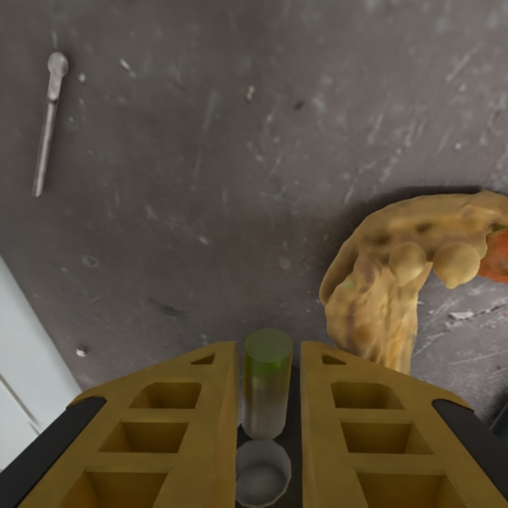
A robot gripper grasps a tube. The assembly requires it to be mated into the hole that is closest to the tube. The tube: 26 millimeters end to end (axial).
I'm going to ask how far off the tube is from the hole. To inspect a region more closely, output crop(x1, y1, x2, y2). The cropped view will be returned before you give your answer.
crop(120, 228, 400, 508)
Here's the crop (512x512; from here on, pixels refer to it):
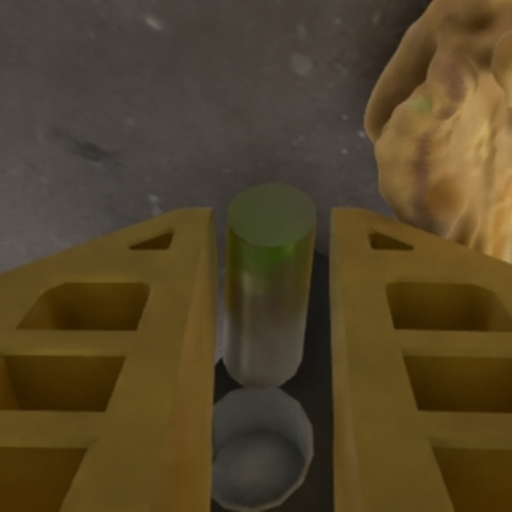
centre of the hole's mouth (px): x=253, y=444
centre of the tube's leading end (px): x=262, y=353
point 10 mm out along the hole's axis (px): x=249, y=408
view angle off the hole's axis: 26°
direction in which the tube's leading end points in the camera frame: [-0.03, 0.87, 0.49]
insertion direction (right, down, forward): [0.07, 0.81, 0.58]
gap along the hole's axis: 11 mm
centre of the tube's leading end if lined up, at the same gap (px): x=248, y=404
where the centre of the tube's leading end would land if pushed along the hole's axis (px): x=266, y=393

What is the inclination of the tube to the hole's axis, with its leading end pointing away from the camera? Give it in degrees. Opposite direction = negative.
-6

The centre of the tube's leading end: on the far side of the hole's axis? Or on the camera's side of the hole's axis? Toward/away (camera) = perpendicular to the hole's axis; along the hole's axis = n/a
far side

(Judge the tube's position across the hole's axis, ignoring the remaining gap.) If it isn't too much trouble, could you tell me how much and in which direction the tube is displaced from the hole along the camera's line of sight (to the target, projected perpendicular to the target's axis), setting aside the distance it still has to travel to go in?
7 mm away from the camera

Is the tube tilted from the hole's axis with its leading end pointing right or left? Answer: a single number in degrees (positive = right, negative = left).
-6
